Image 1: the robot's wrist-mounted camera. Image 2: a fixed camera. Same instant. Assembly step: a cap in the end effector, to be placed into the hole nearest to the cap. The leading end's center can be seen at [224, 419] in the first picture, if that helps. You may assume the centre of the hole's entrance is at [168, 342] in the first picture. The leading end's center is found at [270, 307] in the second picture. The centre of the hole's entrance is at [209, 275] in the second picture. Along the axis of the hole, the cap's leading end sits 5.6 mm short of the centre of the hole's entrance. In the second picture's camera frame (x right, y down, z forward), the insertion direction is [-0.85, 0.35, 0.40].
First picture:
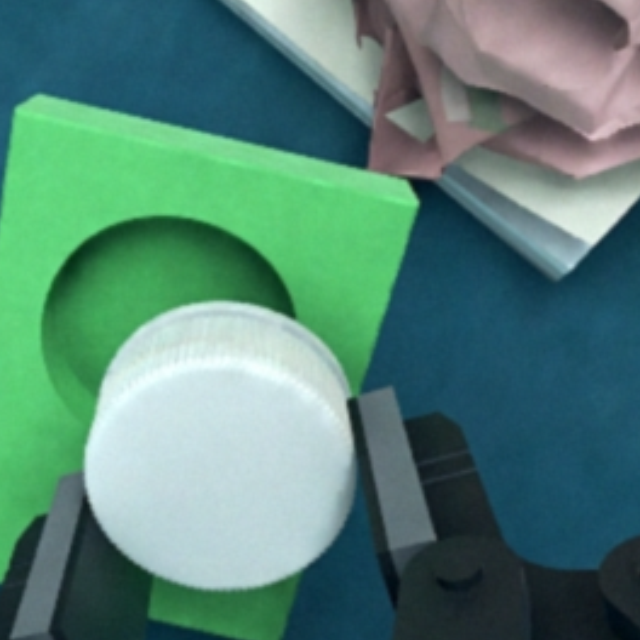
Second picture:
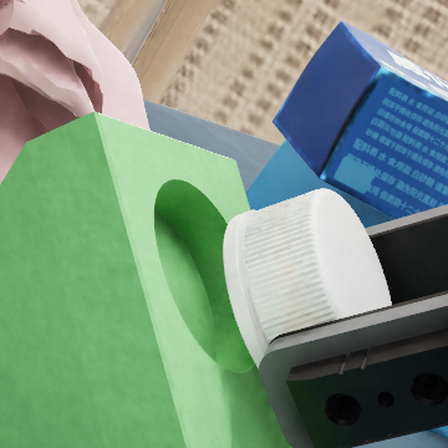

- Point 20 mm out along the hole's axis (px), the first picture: [152, 397]
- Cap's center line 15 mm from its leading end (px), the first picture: [219, 471]
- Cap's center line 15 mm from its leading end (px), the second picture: [340, 283]
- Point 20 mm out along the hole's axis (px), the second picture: [302, 238]
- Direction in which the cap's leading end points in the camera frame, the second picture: [-0.86, 0.32, 0.39]
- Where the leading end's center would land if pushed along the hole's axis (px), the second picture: [245, 316]
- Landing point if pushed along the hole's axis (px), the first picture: [226, 403]

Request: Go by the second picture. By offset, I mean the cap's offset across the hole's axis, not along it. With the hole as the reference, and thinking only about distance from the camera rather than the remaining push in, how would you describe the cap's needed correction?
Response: Closer to the camera

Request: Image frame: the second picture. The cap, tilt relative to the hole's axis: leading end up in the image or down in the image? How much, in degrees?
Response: Up, 2°

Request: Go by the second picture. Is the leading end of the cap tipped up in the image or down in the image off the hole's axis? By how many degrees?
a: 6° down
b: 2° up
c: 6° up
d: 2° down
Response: b

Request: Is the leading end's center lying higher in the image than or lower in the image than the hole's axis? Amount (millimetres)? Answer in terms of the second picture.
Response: Lower, 9.9 mm

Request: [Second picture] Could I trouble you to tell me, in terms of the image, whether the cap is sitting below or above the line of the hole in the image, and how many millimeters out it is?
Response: Below, 9.9 mm

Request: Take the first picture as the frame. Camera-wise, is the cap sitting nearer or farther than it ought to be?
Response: farther

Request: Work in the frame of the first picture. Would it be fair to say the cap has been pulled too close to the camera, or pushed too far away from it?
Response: pushed
